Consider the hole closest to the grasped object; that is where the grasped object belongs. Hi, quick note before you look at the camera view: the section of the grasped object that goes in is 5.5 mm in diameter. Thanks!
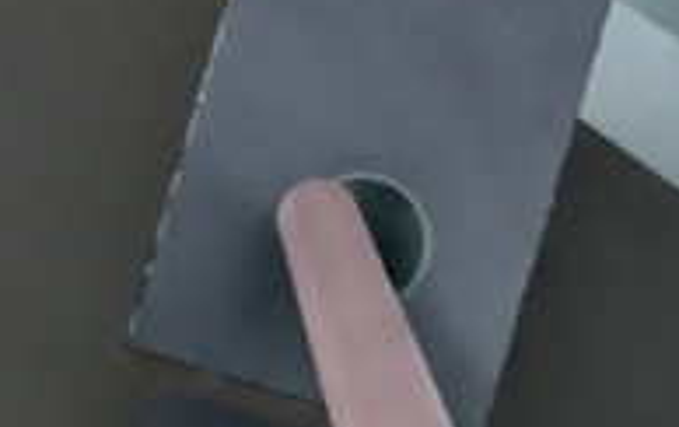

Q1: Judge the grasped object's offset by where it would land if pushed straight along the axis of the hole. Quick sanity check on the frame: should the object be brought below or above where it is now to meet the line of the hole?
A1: Below

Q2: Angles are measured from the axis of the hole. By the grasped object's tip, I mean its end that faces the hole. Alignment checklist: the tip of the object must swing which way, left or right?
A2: right

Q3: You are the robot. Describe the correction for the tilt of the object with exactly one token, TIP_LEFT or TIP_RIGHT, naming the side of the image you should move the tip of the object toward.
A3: TIP_RIGHT

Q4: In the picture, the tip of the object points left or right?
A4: left

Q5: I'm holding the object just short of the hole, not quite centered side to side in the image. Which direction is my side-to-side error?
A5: Leftward.

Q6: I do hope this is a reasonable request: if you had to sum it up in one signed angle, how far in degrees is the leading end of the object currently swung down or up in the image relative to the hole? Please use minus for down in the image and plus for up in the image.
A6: +21.8°

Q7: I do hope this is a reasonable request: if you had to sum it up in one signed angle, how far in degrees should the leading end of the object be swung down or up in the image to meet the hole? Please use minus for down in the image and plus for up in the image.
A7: -21.8°
